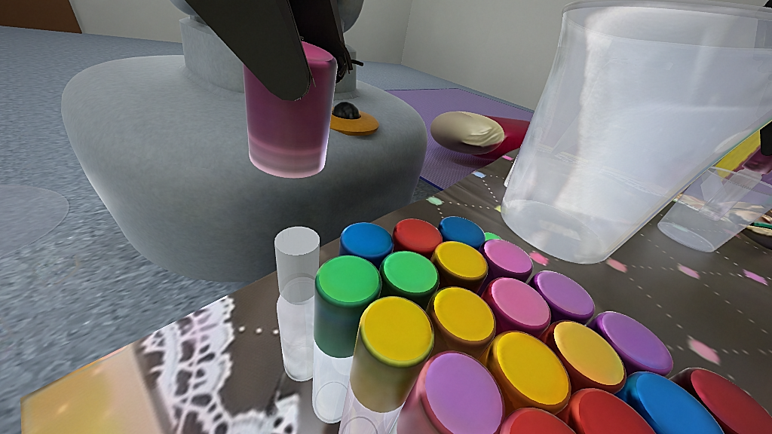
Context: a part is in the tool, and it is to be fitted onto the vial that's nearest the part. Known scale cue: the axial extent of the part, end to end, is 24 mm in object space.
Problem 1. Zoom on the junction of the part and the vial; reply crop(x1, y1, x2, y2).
crop(170, 50, 400, 280)
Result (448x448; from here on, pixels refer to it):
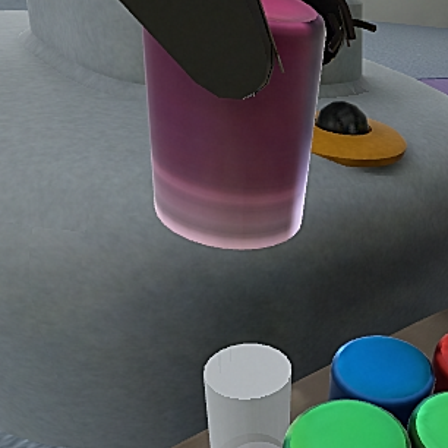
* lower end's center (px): (231, 210)
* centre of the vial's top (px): (248, 369)
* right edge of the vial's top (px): (291, 367)
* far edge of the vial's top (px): (247, 343)
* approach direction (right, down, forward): [-0.17, 0.80, 0.58]
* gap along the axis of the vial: 25.4 mm
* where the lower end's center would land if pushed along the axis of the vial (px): (238, 366)
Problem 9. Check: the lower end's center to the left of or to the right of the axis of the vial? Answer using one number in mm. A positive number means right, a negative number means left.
-1.5
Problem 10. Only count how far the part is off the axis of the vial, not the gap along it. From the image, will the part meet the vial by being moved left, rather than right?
No
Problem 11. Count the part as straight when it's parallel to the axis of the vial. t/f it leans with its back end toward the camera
true
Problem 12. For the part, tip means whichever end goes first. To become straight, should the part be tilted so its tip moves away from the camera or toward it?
It should be tilted so its tip moves toward the camera.
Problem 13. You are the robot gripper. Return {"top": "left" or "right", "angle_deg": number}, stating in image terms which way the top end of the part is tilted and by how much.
{"top": "right", "angle_deg": 4}
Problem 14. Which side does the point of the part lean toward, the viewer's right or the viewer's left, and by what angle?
The viewer's left, 4°
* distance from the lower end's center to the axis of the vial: 1.7 mm
